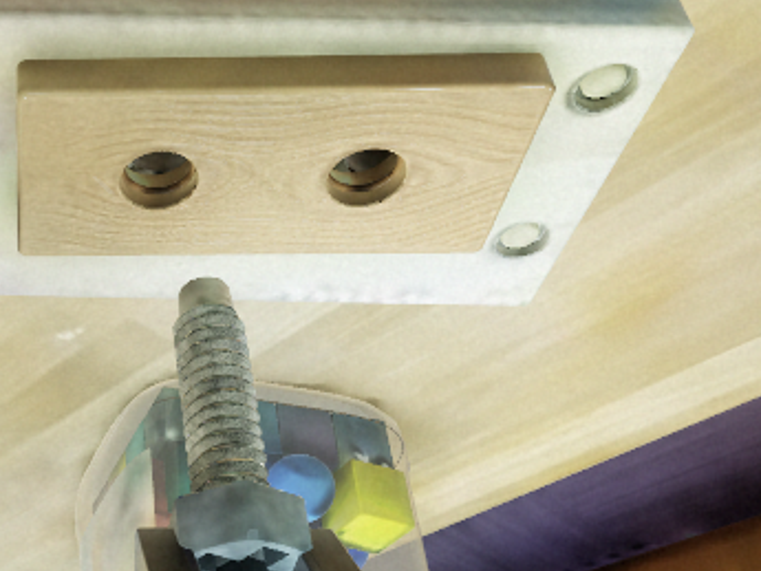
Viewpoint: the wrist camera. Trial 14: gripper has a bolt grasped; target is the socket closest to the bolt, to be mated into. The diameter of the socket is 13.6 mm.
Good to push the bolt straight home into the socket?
No. Move the bolt 6 mm left and 1 mm away from the camera. Then slide it straight in.
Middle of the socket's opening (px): (158, 181)
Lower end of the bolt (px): (203, 291)
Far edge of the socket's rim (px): (161, 208)
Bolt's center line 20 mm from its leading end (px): (216, 391)
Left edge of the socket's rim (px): (120, 186)
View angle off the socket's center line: 44°
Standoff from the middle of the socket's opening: 28 mm
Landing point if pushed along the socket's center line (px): (190, 171)
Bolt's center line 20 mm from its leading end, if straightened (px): (214, 390)
